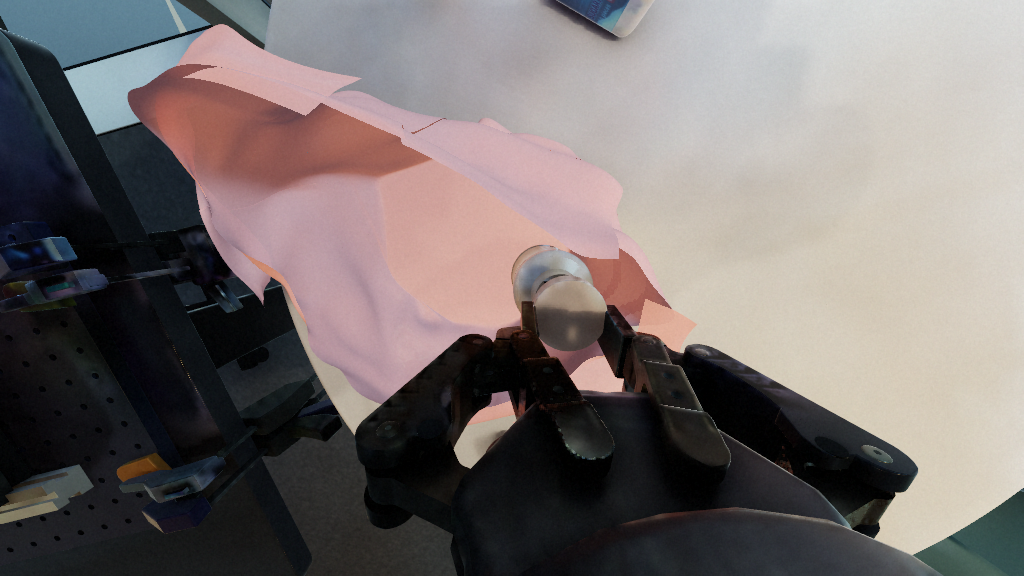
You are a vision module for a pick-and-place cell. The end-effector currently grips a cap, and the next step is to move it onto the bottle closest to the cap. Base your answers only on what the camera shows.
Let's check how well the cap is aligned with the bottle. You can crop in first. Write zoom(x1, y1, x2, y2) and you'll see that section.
zoom(490, 260, 610, 380)
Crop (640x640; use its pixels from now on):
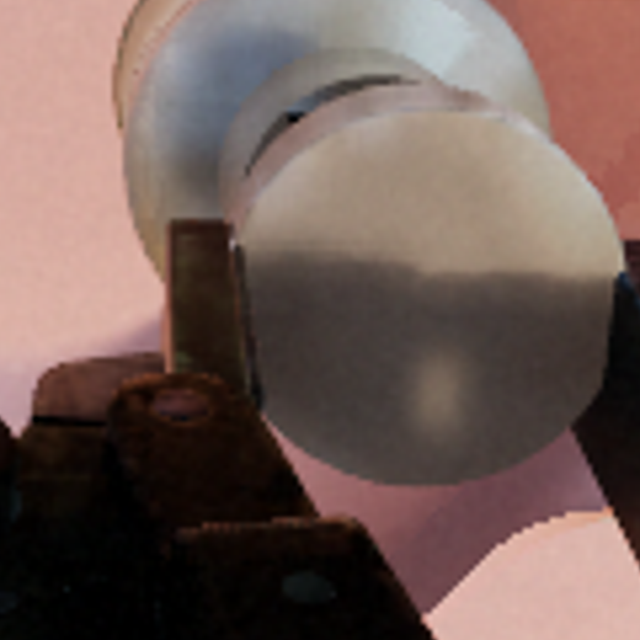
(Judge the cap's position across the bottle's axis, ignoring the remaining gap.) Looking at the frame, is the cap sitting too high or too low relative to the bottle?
Too low
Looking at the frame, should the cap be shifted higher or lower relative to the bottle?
Higher
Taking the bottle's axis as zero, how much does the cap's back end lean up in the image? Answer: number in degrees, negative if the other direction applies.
-1.6
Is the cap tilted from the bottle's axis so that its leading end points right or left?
Right
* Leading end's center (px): (409, 266)
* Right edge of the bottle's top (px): (509, 207)
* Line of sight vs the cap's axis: 18.4°
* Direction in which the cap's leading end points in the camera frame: [0.05, -0.22, 0.97]
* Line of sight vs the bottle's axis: 17.3°
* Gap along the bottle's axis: 15.6 mm
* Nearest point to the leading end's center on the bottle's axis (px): (402, 243)
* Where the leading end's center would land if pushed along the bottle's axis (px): (380, 229)
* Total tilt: 5.3°
